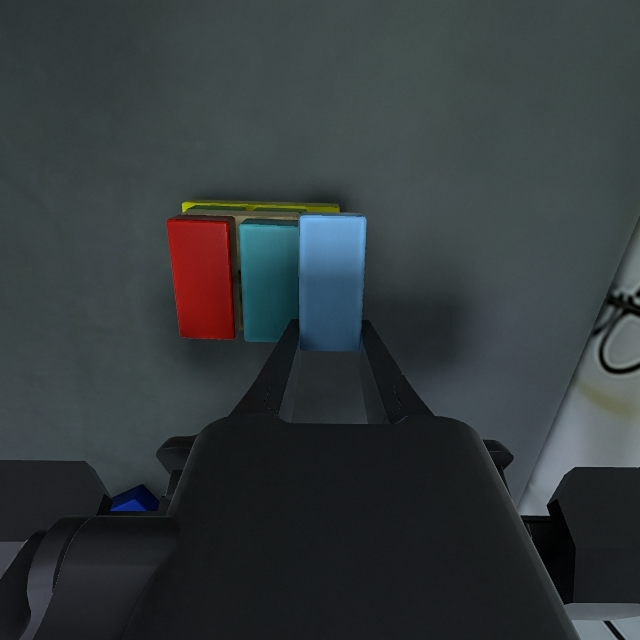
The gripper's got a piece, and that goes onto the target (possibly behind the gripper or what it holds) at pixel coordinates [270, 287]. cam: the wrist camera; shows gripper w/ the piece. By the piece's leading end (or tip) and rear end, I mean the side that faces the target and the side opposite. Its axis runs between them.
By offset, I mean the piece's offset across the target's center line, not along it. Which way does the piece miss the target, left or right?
right
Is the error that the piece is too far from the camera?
No
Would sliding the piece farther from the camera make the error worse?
No
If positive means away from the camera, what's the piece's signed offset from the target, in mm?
-10 mm
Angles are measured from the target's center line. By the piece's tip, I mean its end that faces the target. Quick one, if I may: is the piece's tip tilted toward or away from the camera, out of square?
Away
